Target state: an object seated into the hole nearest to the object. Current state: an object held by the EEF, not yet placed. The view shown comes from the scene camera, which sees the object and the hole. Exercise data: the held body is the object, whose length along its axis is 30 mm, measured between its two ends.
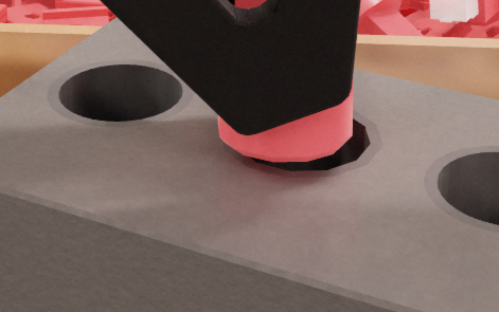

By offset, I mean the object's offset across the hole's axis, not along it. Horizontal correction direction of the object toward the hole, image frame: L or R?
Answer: R
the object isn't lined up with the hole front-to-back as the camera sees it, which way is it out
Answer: forward, toward the camera
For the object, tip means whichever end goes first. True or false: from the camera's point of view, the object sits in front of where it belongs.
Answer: True
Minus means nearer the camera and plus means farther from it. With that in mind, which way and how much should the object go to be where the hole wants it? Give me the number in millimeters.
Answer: +3.6 mm
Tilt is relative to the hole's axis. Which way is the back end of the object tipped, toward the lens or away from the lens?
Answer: Away from the lens
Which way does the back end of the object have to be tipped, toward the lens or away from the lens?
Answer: Toward the lens
